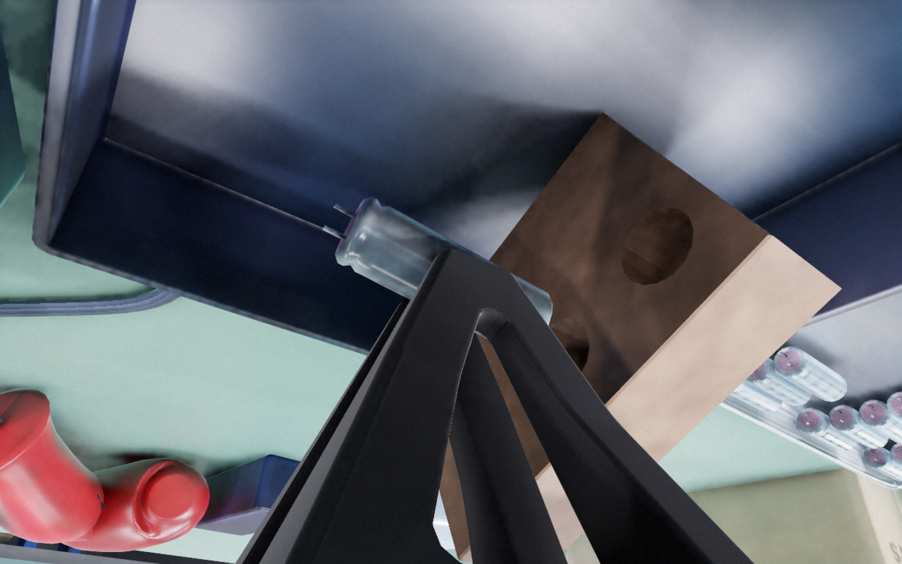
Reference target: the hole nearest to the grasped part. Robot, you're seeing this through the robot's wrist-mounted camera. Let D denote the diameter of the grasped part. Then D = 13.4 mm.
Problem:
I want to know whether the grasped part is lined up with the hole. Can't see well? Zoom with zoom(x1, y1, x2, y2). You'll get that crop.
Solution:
zoom(280, 40, 770, 530)
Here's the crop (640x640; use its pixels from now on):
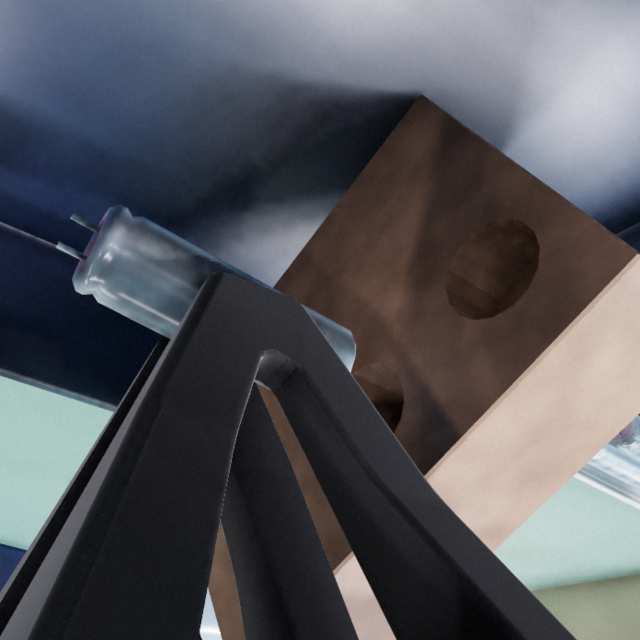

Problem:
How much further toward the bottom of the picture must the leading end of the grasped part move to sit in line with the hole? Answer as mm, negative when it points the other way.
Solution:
3.6

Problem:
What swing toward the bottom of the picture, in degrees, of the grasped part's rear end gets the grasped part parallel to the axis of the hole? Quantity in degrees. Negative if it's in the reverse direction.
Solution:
3

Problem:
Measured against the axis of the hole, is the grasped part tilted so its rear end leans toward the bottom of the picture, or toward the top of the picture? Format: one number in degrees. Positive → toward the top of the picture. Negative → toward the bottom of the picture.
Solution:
3

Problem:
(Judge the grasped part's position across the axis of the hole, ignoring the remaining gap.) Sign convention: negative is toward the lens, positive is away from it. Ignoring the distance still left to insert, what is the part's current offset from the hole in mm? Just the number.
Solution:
-8.4

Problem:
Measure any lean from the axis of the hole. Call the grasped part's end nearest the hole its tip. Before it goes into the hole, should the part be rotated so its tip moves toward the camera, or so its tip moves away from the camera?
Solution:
It should be rotated so its tip moves away from the camera.

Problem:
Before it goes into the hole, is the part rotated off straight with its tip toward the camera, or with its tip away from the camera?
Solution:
It's rotated with its tip toward the camera.
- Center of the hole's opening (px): [364, 410]
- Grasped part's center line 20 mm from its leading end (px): [218, 311]
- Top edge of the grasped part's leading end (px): [351, 331]
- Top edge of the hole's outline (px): [385, 364]
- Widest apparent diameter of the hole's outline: 100 px
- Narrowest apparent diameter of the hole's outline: 68 px
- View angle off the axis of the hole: 48°
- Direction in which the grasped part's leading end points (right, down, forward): [0.85, 0.45, 0.26]
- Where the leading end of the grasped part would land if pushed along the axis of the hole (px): [405, 404]
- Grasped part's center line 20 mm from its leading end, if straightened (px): [227, 323]
